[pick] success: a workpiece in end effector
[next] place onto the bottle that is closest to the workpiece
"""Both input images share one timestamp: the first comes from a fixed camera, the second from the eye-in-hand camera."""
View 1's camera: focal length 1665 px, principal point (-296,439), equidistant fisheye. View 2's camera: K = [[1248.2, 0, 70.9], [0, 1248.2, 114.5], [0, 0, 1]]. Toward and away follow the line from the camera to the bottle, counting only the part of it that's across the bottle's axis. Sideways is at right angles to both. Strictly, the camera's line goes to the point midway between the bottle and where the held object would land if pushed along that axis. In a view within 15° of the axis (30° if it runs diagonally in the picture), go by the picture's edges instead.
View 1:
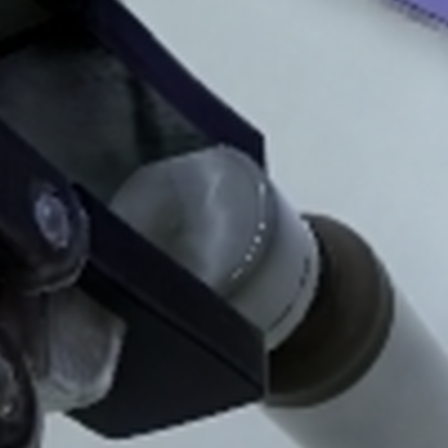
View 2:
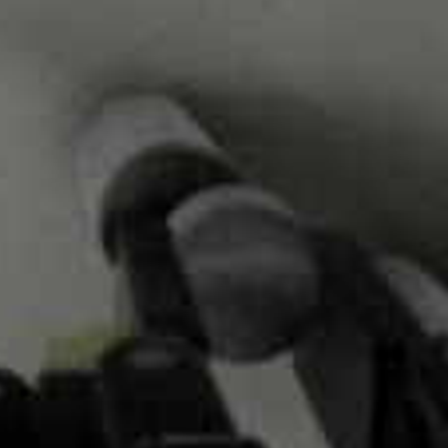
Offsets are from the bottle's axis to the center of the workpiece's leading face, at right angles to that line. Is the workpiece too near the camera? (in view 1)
Yes
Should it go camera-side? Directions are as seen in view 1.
No.
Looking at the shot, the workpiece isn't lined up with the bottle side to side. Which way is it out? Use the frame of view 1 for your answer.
Left
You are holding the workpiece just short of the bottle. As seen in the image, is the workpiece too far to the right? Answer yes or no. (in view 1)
No
